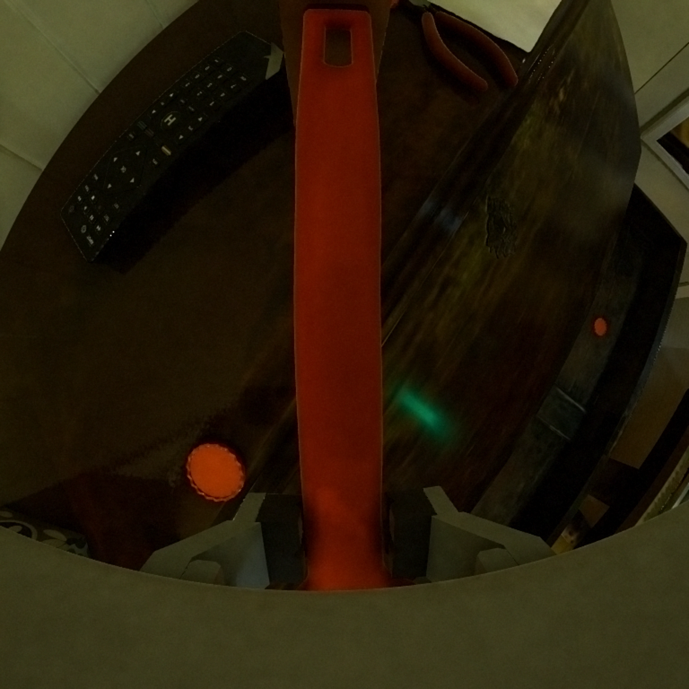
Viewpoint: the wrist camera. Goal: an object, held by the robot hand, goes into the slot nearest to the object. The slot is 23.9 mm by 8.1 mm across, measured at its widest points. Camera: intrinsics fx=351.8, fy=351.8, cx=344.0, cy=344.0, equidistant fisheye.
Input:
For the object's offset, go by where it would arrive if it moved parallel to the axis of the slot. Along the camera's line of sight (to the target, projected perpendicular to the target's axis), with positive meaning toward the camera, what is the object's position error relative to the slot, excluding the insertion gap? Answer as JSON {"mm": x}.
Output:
{"mm": 4}
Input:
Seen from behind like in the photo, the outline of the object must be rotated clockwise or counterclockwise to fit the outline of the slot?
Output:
counterclockwise
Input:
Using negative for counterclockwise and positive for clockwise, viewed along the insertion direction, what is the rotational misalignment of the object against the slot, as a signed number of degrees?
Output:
+2°
